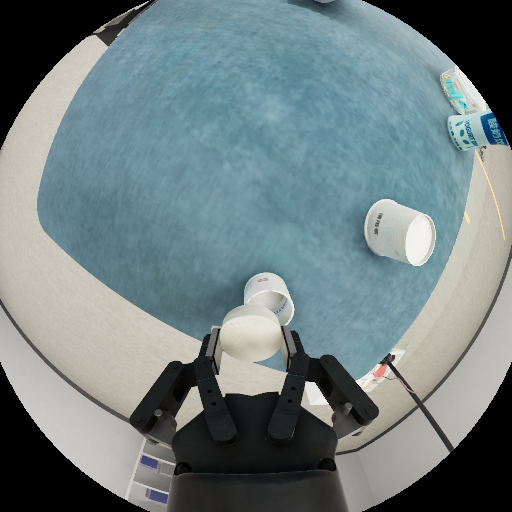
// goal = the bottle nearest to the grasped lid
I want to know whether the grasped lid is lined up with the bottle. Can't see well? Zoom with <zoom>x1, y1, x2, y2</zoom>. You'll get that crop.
<zoom>160, 240, 310, 390</zoom>
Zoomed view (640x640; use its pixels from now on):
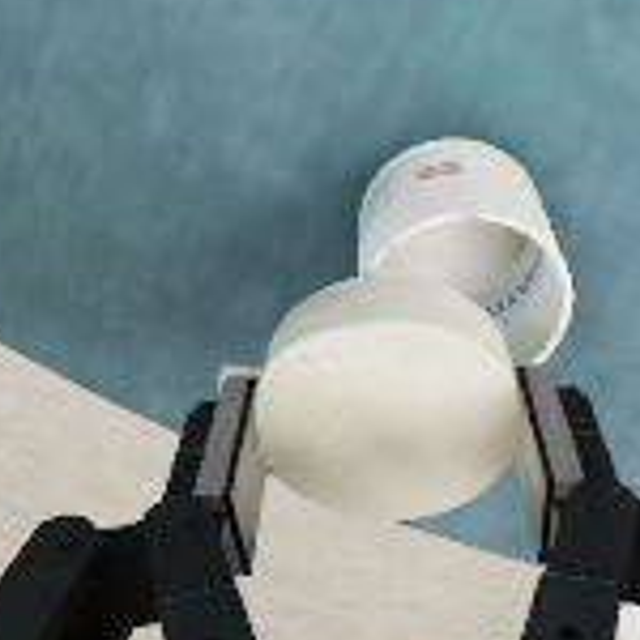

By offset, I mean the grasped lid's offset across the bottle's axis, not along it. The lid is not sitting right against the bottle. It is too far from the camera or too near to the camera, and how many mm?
Too far from the camera, by 9.6 mm.

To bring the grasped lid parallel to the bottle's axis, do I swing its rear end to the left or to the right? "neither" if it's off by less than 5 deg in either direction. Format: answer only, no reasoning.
neither
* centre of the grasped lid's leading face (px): (387, 376)
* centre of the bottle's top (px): (465, 309)
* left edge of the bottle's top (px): (356, 318)
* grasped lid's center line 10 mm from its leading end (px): (388, 405)
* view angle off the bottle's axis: 33 deg
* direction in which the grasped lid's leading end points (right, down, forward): [-0.03, -0.28, 0.96]
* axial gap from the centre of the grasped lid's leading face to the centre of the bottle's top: 9.8 mm
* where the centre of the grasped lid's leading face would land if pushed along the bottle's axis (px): (387, 351)
